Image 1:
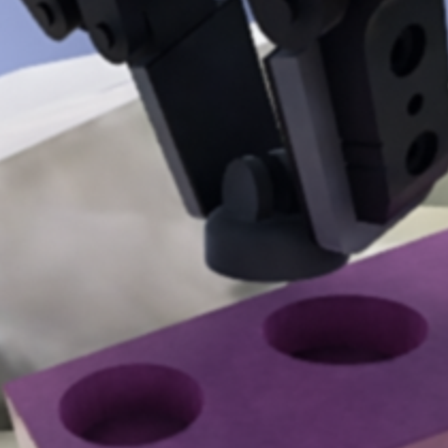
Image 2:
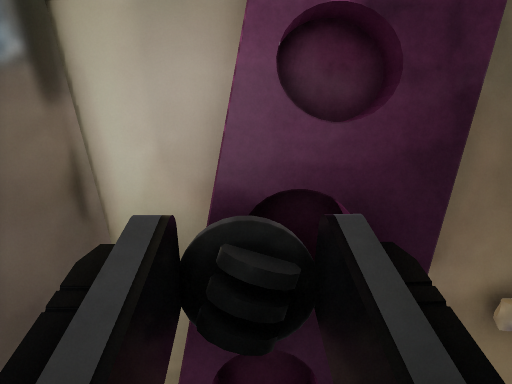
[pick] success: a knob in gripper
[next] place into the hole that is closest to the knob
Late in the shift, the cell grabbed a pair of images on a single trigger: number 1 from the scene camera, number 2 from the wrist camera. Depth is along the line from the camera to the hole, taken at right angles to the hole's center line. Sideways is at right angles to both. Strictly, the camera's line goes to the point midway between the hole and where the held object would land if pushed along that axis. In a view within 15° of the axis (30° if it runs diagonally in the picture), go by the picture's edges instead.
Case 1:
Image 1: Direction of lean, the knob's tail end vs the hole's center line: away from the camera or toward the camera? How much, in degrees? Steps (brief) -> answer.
If it were straight, the knob would be seen about 68° from end-on
It's seen about 70° from end-on
Its tail end leans 70 - 68 = 2° away from the camera, so its leading end points toward the camera
Final answer: Away, 2°
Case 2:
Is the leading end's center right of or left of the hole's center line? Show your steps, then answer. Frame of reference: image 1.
Leading end at (273, 259), hole at (339, 327)
Gap along the axis ≈ 12.6 mm
Pushed straight in, it lands at (275, 315)
Its miss has a component of 64.4 px left
Scale that way ≈ 5.52 px/mm
Offset = 64.4 / 5.52 = 11.7 mm
Final answer: Left
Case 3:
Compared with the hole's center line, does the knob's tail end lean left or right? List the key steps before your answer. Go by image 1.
Leading end at (273, 259)
20 mm back along its center line: (279, 155)
If it were straight, that would be at (270, 158)
The difference has a component of 8.2 px right
At about 5.99 px/mm, that's 8.2 / 5.99 = 1.4 mm
Its tail end leans asin(1.4 / 20) = 4° that way, so its leading end points left
Final answer: Right
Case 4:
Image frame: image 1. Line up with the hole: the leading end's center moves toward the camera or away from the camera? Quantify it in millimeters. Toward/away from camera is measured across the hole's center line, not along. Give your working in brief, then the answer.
Image 1: leading end at (273, 259), hole at (339, 327)
Image 2: leading end at (247, 272), hole at (299, 241)
Let g be the gap along the axis, d the offset away from image 1's camera, and s the offset to the right in image 1
s ≈ -11.7 mm
In image 1 it looks 14.3 mm out along the axis: 0.88 g + 0.47 d + 0.02 s = 14.3
In image 2 it looks 1.3 mm out along the axis: 0.33 g - 0.89 d - 0.31 s = 1.3
Solving: g = 12.6 mm, d = 7.3 mm
Final answer: Toward, 7.3 mm
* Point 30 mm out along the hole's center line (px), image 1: (343, 172)
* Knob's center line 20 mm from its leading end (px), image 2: (248, 309)
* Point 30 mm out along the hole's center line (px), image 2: (324, 294)
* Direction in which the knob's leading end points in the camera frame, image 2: [-0.03, -0.08, 1.00]
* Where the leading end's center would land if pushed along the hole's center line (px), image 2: (247, 253)
